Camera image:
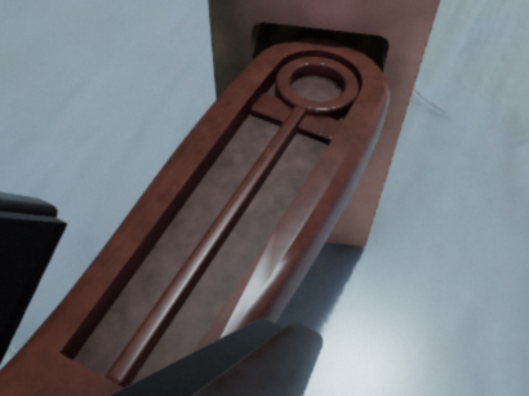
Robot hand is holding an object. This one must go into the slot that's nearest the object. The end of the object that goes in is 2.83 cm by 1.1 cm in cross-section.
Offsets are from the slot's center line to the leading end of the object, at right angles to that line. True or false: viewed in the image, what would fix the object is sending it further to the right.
False
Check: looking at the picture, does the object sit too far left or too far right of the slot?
Too far right
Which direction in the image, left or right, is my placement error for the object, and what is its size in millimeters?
Right, 4.9 mm
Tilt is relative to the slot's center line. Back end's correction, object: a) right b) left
a
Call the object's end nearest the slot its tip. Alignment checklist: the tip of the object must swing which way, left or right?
left
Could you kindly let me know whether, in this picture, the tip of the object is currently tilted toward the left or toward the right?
The tip is tilted toward the right.
